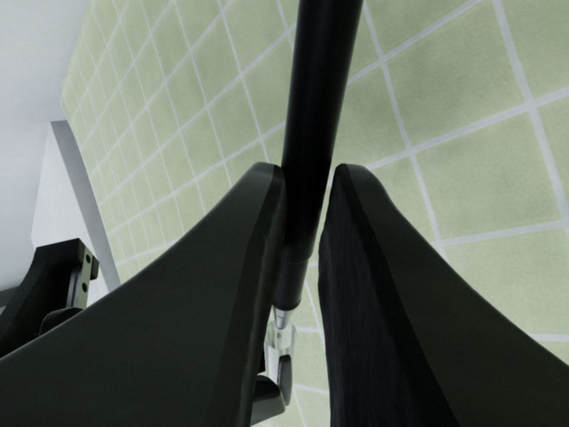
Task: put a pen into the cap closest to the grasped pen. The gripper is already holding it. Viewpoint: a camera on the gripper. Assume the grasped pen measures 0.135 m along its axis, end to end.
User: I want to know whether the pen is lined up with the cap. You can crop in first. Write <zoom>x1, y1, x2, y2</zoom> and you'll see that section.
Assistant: <zoom>230, 270, 330, 370</zoom>
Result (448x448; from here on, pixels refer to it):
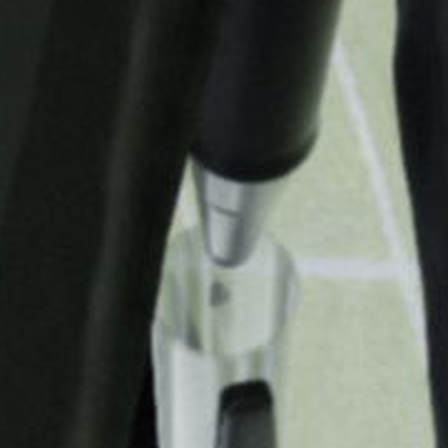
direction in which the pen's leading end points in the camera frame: [-0.08, 0.67, 0.73]
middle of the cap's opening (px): (224, 287)
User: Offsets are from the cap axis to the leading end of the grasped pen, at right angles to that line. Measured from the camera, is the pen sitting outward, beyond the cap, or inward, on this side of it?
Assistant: Outward
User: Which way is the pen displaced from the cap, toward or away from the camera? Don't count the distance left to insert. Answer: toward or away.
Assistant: away
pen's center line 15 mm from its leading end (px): (247, 125)
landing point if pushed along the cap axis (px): (228, 258)
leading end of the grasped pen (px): (228, 247)
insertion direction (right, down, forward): [-0.01, 0.66, 0.75]
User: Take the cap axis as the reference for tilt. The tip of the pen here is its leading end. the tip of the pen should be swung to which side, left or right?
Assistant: right
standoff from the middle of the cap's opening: 1 mm
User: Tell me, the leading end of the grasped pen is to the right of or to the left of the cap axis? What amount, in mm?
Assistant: 0 mm
